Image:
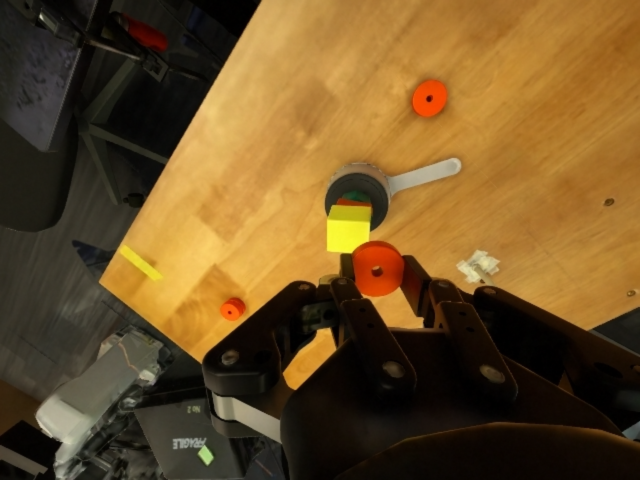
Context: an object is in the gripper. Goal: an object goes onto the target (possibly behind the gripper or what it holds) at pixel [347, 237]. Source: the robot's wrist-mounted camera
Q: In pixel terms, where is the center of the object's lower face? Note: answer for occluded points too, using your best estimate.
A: x=374, y=265
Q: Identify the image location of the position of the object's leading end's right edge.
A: x=402, y=267
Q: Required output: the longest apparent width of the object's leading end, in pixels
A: 55
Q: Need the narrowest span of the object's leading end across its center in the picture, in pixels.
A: 49
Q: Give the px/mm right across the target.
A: 1.3
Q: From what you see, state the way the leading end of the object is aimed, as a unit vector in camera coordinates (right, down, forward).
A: [0.04, -0.35, 0.94]
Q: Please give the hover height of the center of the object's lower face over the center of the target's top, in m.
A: 0.0367
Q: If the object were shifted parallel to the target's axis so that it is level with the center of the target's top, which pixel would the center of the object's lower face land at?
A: x=374, y=244
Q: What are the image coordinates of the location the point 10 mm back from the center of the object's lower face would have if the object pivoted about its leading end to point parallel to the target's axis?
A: x=374, y=272
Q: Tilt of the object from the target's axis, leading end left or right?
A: left
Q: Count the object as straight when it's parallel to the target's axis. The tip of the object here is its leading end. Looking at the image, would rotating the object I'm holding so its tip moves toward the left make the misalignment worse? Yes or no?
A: Yes
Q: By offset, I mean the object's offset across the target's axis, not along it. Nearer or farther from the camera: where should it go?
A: nearer
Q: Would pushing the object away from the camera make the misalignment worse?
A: Yes
